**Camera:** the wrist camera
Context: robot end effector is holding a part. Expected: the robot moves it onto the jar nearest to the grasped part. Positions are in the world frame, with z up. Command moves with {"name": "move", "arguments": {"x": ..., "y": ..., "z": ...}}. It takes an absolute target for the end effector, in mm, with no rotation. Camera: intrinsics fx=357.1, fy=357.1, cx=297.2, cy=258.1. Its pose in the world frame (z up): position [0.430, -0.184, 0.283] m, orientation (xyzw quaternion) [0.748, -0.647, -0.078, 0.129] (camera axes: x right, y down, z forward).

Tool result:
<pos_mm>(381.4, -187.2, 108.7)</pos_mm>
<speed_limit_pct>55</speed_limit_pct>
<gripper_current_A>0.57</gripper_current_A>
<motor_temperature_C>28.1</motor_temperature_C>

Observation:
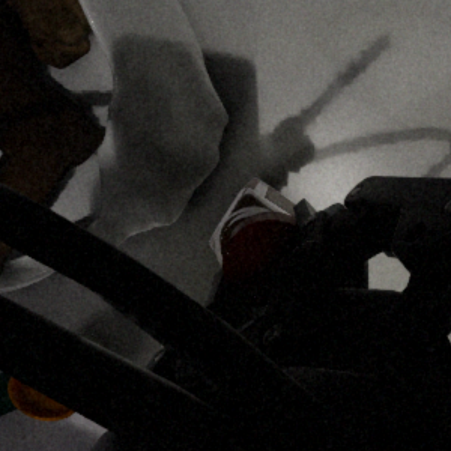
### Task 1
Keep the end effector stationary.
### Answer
{"name": "move", "arguments": {"x": 381.4, "y": -187.2, "z": 108.7}}
